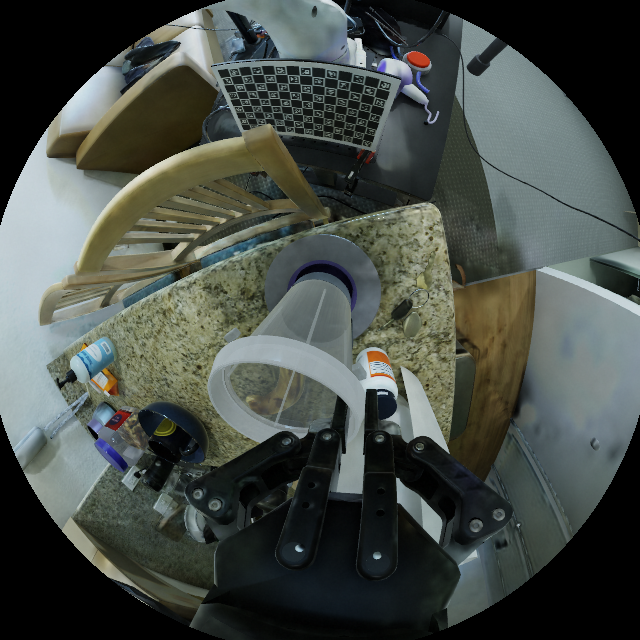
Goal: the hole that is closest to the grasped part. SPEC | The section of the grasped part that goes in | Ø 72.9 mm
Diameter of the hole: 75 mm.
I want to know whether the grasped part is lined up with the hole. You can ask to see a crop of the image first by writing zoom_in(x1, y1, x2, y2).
zoom_in(180, 170, 460, 450)
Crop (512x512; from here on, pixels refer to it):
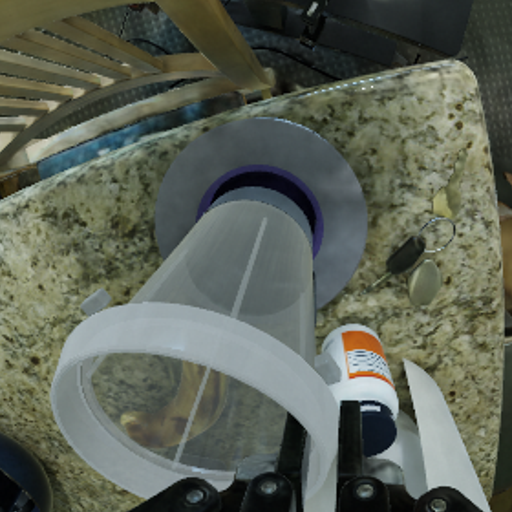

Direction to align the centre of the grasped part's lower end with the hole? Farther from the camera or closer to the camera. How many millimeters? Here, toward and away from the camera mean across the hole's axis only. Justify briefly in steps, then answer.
Leading end at [256, 238], hole at [258, 228]
Gap along the axis ≈ 8.1 mm
Pushed straight in, it lands at [257, 235]
Its miss has a component of 6.4 px farther from the camera
Scale that way ≈ 1.47 px/mm
Offset = 6.4 / 1.47 = 4.4 mm
Answer: 4.4 mm closer

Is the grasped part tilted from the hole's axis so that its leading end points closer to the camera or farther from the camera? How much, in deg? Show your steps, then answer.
If it were straight, the grasped part would be seen about 18° from end-on
It's seen about 28° from end-on
Its tail end leans 28 - 18 = 10° farther from the camera, so its leading end points closer to the camera
Answer: 10° closer

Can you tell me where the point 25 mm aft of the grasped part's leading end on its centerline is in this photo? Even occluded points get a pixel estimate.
[249, 258]

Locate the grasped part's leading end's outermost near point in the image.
[272, 188]

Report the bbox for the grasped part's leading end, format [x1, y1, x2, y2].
[202, 186, 312, 285]

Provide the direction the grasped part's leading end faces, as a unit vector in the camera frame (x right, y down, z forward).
[0.16, -0.52, 0.84]

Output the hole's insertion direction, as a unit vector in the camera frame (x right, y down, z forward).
[0.09, -0.38, 0.92]

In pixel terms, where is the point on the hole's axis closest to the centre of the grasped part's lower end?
[257, 232]
